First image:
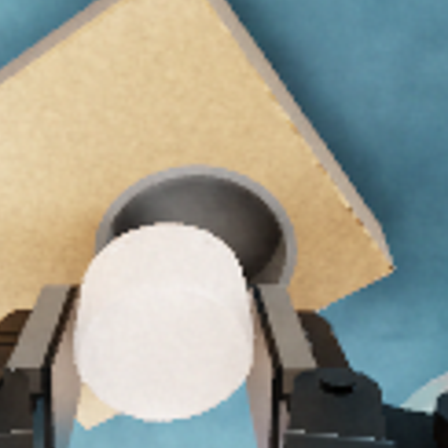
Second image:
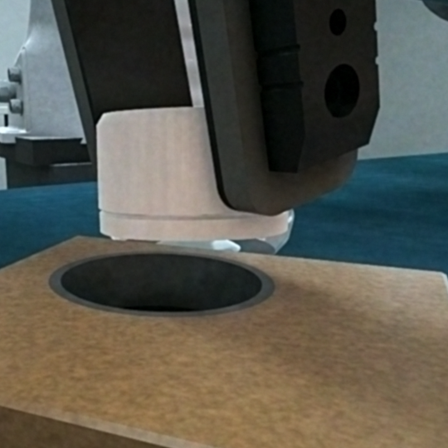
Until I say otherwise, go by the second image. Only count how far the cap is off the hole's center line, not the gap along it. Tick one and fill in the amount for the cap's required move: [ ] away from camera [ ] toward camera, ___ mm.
Away from camera, 3.2 mm
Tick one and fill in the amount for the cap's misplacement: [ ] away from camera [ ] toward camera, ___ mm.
Toward camera, 3.2 mm
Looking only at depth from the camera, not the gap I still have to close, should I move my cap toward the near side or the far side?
Toward the far side.
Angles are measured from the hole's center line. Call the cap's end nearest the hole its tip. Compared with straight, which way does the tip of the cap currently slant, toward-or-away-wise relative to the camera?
Toward the camera
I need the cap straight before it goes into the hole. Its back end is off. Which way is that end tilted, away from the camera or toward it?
Away from the camera.
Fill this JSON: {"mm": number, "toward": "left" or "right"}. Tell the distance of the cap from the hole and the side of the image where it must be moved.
{"mm": 5.6, "toward": "left"}
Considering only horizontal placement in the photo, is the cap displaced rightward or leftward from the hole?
It's displaced rightward.
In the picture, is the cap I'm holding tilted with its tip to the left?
No
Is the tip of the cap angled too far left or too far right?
Too far right
